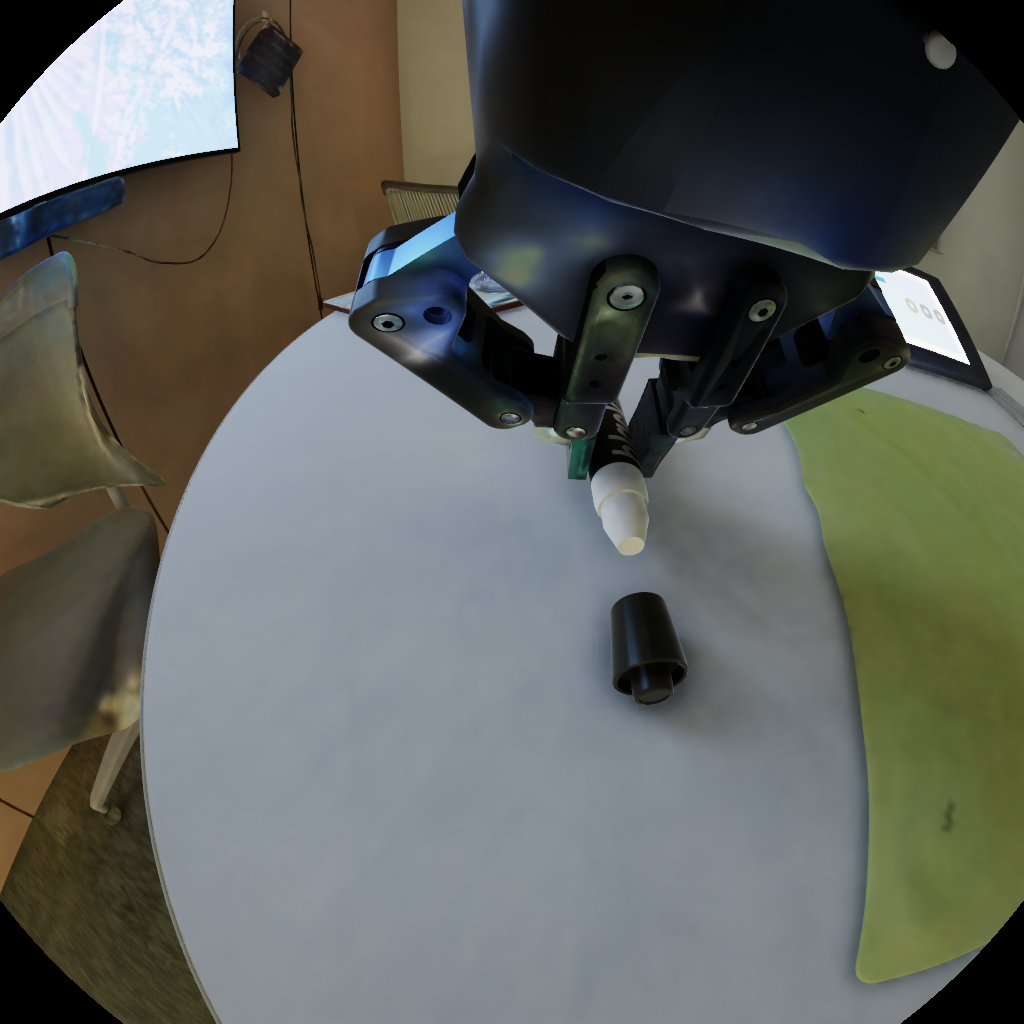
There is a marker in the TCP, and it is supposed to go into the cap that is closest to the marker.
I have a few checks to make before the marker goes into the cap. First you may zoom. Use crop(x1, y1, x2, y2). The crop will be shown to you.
crop(500, 380, 770, 650)
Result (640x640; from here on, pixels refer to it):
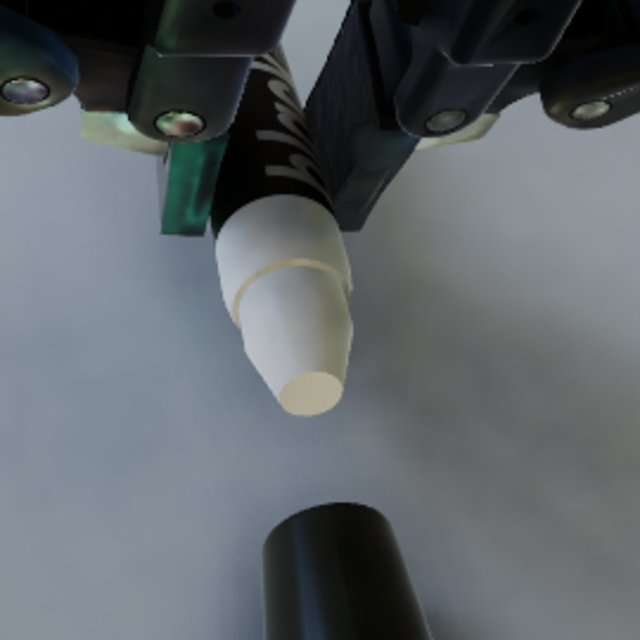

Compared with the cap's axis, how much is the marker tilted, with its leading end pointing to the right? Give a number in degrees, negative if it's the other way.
-1

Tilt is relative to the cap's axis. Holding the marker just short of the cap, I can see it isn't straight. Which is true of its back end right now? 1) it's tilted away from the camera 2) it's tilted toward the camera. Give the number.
2

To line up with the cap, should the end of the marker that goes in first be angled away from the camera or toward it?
toward

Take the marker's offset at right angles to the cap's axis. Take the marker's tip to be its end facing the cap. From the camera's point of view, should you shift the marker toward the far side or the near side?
The far side

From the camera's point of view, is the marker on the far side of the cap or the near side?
The near side

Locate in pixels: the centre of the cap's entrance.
x=327, y=543

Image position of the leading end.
x=310, y=394

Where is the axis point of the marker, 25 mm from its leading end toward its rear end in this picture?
x=281, y=261

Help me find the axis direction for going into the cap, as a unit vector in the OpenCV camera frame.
[-0.02, 0.66, -0.75]

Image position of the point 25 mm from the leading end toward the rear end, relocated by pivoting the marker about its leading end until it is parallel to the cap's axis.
x=279, y=267

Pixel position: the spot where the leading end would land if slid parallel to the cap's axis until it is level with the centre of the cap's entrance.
x=334, y=495
